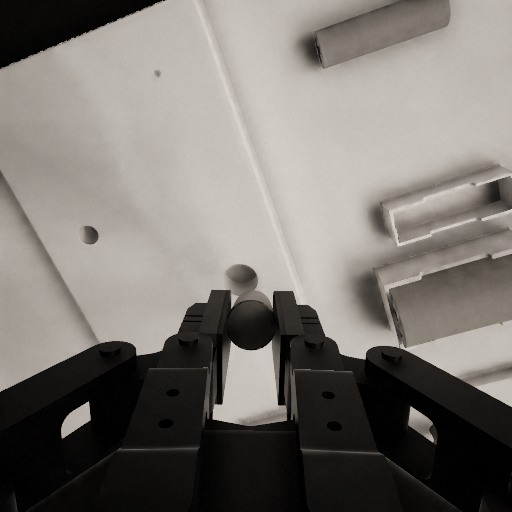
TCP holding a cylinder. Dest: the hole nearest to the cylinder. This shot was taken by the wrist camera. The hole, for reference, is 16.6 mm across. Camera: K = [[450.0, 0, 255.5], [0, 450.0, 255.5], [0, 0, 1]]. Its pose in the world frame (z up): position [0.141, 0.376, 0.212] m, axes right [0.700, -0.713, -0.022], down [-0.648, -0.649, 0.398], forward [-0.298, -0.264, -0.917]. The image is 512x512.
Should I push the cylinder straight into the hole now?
Not yet. Tilt the cylinder's rear end 24.2° away from the camera, pivoting on its leading end. Move the cylinder 6.9 mm left. Then slide it straight in.

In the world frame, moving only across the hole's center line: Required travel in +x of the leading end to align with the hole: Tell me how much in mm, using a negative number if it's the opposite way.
-4.5

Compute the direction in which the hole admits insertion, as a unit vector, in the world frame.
[0.00, 0.00, -1.00]

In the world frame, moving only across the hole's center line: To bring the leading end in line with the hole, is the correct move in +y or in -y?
+y

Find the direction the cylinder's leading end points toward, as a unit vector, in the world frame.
[-0.30, -0.28, -0.91]

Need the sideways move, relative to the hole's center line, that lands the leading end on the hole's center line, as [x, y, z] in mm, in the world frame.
[-4.5, 5.2, 0.0]
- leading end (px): (252, 308)
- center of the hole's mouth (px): (239, 280)
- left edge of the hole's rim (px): (222, 278)
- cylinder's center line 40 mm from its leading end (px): (251, 321)
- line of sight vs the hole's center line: 26.8°
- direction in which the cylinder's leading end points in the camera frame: [0.00, 0.01, 1.00]
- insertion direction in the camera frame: [0.02, -0.40, 0.92]
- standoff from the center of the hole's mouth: 26.0 mm
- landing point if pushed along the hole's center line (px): (254, 281)
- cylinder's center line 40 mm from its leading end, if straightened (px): (249, 368)
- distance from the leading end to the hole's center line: 6.9 mm
